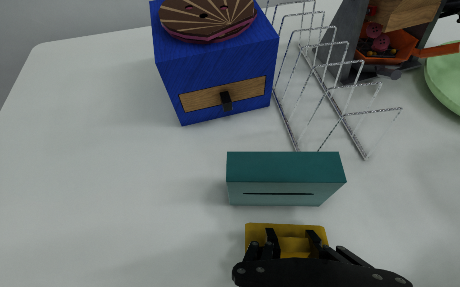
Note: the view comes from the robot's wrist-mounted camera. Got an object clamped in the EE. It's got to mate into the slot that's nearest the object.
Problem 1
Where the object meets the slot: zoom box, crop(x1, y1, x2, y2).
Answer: crop(210, 140, 350, 280)
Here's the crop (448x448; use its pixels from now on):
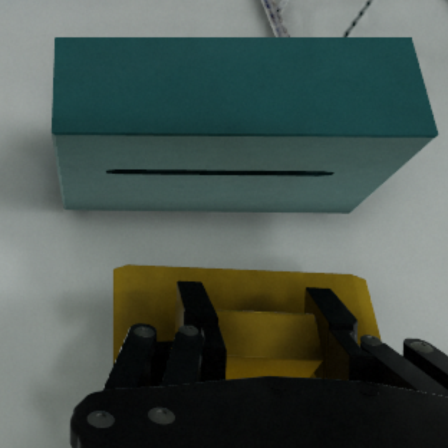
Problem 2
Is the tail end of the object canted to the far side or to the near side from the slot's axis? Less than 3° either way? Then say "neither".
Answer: Near side
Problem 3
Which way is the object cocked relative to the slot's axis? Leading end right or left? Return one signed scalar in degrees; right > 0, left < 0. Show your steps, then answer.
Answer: Leading end at (237, 271)
20 mm back along its center line: (247, 346)
If it were straight, that would be at (245, 349)
The difference has a component of 1.5 px right
At about 3.84 px/mm, that's 1.5 / 3.84 = 0.4 mm
Its tail end leans asin(0.4 / 20) = 1° that way, so its leading end points left
So: -1
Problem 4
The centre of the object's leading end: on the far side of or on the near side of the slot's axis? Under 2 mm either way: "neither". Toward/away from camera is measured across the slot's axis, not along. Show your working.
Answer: Leading end at (237, 271), slot at (218, 172)
Gap along the axis ≈ 31.3 mm
Pushed straight in, it lands at (226, 165)
Its miss has a component of 6.8 px to the near side
Scale that way ≈ 1.05 px/mm
Offset = 6.8 / 1.05 = 6.5 mm
So: Near side
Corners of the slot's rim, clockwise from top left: (105, 169), (335, 171), (331, 176), (105, 174)
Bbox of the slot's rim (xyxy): [105, 169, 335, 176]
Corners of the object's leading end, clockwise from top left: (114, 263), (365, 274), (361, 280), (113, 269)
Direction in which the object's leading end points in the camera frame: [0.05, -0.72, 0.69]
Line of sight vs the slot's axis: 72°
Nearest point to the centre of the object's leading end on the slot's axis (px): (228, 276)
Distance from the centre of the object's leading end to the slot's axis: 7.0 mm
